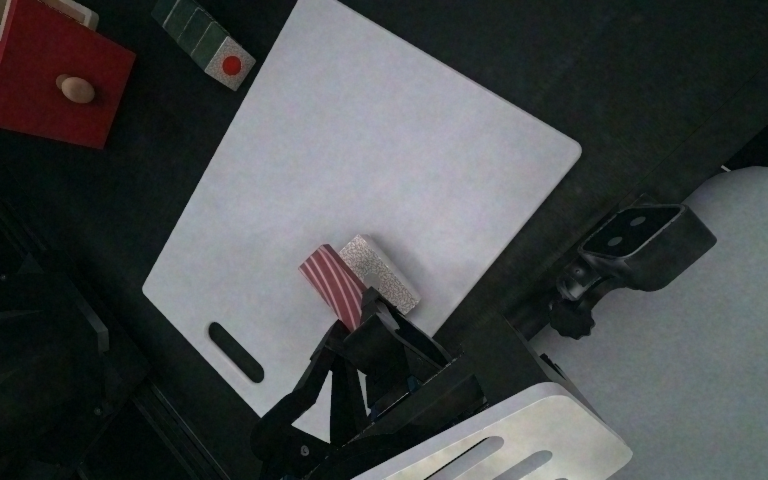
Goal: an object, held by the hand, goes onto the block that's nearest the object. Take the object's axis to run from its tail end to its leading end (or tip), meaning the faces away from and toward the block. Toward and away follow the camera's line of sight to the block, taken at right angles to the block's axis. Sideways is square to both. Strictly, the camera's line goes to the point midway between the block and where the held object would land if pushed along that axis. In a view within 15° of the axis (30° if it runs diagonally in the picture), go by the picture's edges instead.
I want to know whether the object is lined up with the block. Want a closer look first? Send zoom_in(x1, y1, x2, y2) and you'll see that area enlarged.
zoom_in(260, 210, 450, 400)
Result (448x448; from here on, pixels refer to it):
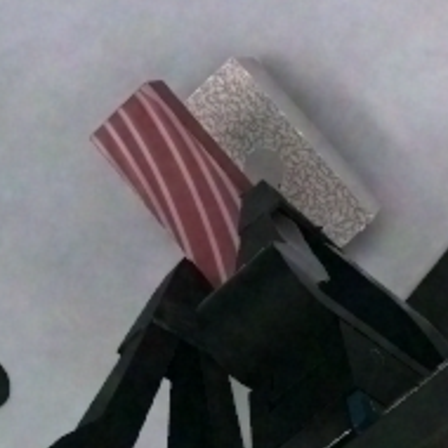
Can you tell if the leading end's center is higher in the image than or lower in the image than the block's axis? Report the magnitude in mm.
2.2 mm lower
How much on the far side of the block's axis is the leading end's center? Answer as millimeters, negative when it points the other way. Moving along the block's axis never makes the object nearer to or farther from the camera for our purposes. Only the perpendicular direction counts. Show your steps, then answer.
Leading end at [217, 204], block at [263, 169]
Gap along the axis ≈ 33.7 mm
Pushed straight on, it lands at [255, 181]
Its miss has a component of 12.6 px to the far side
Scale that way ≈ 2.84 px/mm
Offset = 12.6 / 2.84 = 4.4 mm
Answer: 4.4
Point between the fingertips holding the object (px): [231, 228]
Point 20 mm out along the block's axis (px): [242, 181]
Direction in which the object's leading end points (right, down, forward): [0.26, -0.03, 0.96]
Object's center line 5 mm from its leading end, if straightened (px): [210, 208]
